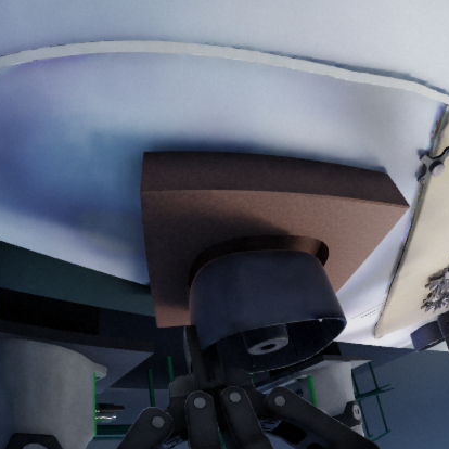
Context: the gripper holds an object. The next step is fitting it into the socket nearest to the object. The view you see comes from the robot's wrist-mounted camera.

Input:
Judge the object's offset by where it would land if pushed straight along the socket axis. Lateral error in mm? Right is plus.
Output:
-4 mm
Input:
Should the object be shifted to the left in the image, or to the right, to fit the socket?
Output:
It should be shifted to the right.
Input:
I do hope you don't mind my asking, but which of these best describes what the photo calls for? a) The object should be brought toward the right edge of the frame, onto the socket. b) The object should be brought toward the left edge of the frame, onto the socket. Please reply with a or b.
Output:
a
